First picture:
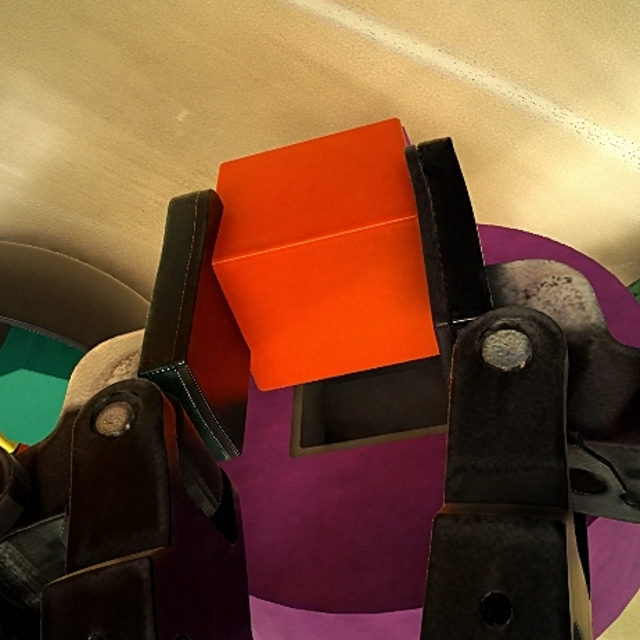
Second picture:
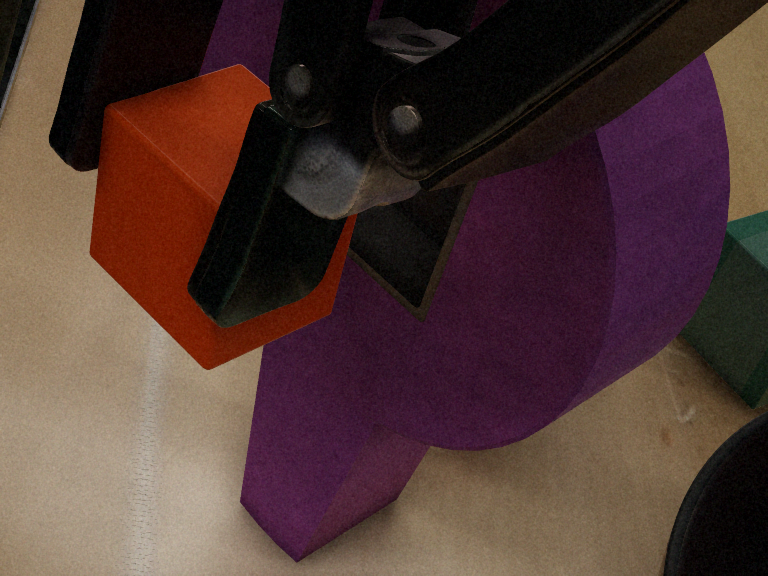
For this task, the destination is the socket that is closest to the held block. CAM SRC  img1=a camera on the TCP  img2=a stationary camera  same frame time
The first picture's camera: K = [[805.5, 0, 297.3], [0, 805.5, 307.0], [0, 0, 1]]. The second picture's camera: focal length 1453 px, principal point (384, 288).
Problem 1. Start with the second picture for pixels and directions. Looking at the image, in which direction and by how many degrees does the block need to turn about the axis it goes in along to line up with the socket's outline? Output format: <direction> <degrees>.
clockwise 3
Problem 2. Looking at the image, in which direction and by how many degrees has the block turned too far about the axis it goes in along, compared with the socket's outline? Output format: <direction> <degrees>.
counterclockwise 3
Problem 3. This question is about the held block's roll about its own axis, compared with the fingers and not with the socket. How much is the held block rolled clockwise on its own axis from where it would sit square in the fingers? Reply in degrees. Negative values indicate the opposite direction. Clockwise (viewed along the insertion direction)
-3
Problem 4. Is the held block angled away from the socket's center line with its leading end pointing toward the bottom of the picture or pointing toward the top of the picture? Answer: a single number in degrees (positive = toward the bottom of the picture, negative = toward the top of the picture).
1
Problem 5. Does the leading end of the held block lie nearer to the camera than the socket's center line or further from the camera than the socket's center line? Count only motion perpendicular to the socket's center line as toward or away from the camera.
Nearer
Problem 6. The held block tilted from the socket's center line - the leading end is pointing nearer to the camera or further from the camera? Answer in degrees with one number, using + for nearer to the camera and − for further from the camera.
1
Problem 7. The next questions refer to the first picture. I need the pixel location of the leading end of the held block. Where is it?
(349, 314)
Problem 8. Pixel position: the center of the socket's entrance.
(382, 373)
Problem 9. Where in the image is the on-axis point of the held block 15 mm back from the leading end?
(328, 247)
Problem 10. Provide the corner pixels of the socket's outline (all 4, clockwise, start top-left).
(305, 335), (457, 305), (476, 419), (299, 449)
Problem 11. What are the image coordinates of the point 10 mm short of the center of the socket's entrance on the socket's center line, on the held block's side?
(370, 338)
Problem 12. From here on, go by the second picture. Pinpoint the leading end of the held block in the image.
(288, 189)
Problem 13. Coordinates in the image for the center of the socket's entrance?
(378, 187)
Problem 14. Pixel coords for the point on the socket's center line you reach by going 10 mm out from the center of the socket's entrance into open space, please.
(338, 204)
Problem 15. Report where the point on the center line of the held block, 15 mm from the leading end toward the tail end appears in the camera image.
(218, 216)
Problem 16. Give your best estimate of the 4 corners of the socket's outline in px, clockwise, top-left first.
(336, 61), (469, 173), (418, 310), (298, 200)
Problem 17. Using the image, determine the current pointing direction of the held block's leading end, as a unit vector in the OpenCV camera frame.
[0.71, -0.34, 0.62]
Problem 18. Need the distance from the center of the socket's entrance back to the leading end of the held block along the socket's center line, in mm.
25.3 mm
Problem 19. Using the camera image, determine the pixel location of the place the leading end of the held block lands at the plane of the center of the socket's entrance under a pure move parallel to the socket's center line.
(393, 145)
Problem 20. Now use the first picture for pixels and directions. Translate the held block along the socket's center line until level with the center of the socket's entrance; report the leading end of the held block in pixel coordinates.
(382, 409)
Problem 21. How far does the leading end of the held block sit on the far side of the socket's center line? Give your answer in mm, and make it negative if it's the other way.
-10.0
